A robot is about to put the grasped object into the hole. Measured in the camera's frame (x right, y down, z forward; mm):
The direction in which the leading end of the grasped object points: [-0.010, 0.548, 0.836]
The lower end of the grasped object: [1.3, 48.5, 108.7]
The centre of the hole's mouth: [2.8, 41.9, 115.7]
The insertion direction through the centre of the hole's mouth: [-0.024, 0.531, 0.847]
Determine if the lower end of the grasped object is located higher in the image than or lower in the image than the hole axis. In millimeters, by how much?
Lower, 9.3 mm
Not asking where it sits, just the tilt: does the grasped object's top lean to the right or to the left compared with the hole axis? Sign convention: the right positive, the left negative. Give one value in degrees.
-1
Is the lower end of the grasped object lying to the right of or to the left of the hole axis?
Left
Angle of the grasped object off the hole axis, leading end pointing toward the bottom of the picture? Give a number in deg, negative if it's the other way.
1
